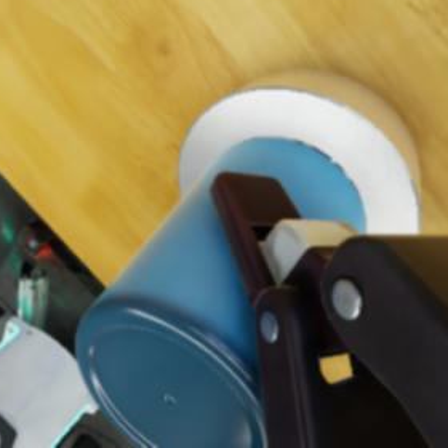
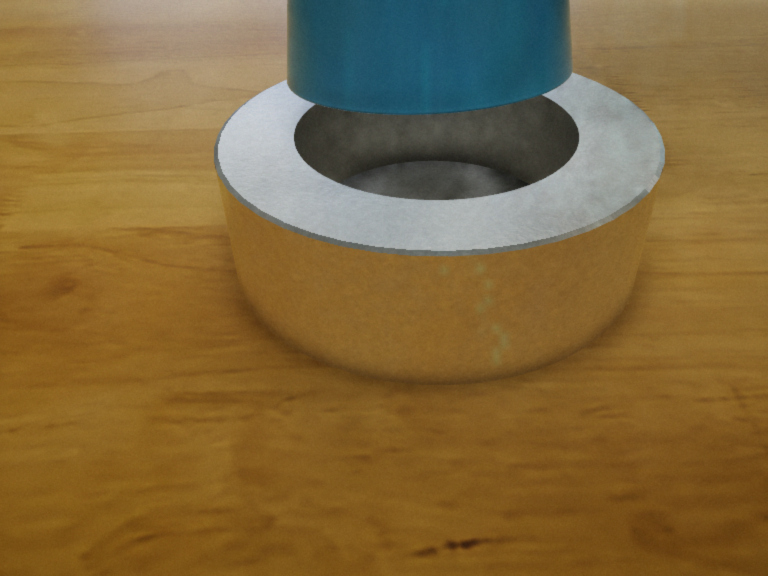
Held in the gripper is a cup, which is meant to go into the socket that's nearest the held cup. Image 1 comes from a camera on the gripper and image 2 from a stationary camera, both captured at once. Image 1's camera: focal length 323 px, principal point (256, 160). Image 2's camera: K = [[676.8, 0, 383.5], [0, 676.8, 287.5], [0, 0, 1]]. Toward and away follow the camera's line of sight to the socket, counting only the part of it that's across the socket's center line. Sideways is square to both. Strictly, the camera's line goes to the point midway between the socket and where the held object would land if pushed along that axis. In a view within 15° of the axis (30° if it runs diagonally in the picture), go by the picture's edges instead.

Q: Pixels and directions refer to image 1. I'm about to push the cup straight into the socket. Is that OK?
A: Not yet. Swing the cup's rear end 6 deg to the far side, pivoting on its leading end. Move the cup 6 mm to the far side. Then guide it straight in.
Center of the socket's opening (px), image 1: (281, 211)
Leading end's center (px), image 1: (275, 220)
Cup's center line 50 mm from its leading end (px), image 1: (228, 299)
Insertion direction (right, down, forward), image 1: [0.40, -0.41, 0.82]
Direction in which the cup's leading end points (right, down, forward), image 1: [0.35, -0.33, 0.88]
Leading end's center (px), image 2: (427, 70)
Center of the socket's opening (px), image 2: (434, 127)
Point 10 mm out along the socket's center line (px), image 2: (435, 93)
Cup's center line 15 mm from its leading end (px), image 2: (426, 12)
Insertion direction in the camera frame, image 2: [0.03, 0.78, 0.62]
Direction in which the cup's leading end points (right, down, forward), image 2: [0.06, 0.84, 0.53]
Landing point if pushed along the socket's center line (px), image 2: (427, 119)
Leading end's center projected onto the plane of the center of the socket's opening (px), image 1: (286, 203)
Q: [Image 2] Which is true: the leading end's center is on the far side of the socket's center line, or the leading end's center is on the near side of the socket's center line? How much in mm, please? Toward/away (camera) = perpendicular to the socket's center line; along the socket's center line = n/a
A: Far side, 5 mm
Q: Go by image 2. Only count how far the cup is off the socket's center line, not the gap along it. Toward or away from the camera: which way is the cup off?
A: Away from the camera
